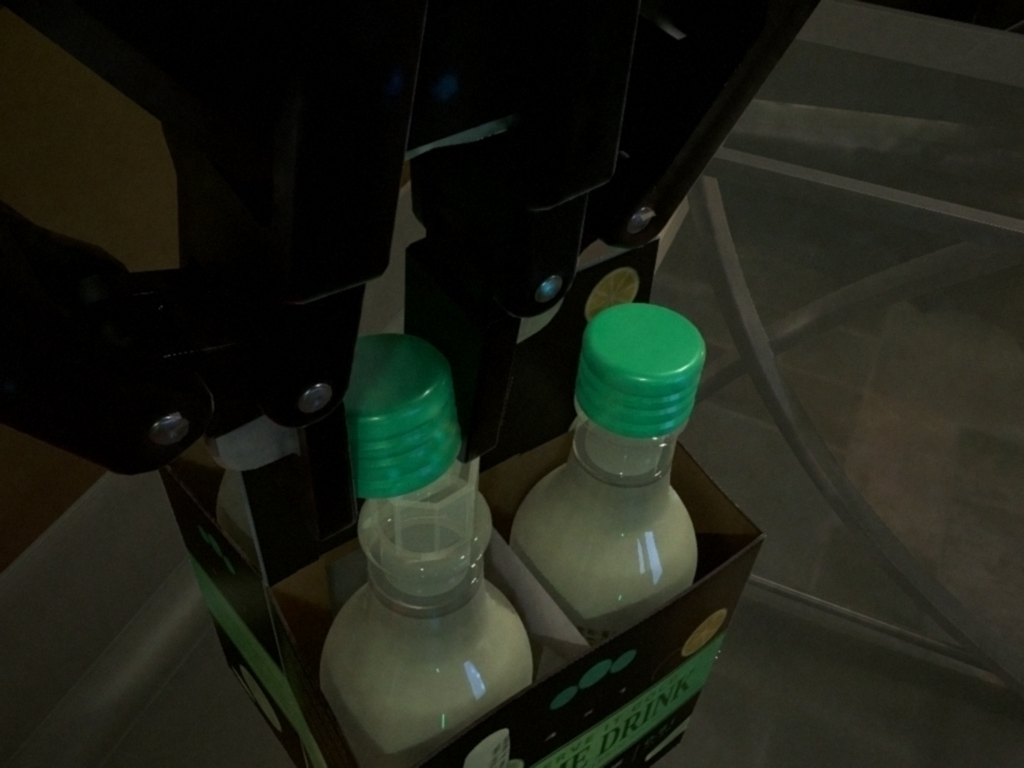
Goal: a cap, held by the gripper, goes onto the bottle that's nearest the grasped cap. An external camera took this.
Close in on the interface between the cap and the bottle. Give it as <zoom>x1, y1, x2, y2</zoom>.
<zoom>250, 350, 560, 660</zoom>
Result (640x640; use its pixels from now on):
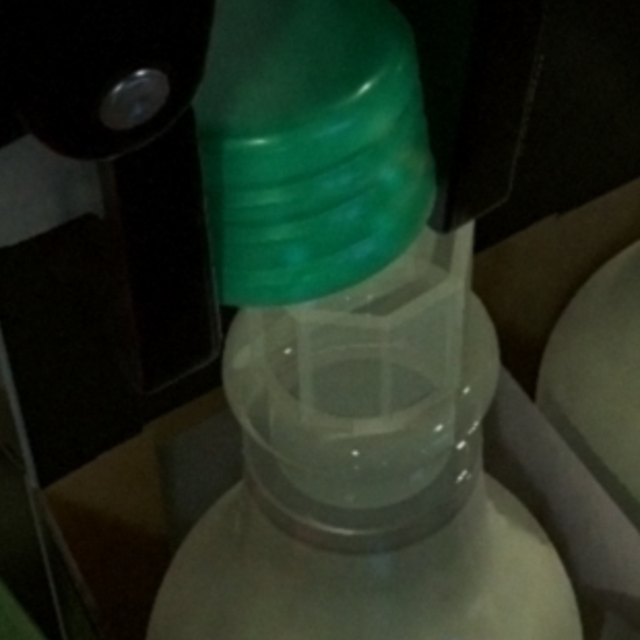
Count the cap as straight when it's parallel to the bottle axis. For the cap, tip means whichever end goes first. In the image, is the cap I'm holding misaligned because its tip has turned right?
Yes
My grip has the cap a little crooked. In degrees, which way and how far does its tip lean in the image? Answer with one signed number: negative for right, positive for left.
-7°
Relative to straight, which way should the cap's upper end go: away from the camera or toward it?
Its upper end should go toward the camera.
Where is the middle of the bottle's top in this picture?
(360, 240)
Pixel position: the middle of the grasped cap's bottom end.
(287, 211)
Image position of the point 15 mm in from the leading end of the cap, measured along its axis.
(257, 66)
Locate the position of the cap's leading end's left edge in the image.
(135, 231)
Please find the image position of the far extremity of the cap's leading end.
(288, 122)
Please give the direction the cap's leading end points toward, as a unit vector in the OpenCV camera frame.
[0.08, 0.82, 0.57]
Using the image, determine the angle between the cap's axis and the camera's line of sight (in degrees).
52 degrees
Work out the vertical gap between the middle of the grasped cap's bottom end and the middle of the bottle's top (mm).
3.7 mm
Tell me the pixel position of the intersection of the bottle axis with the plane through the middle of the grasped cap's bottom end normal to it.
(359, 210)
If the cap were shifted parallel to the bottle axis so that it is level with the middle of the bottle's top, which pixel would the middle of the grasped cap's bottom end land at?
(288, 240)
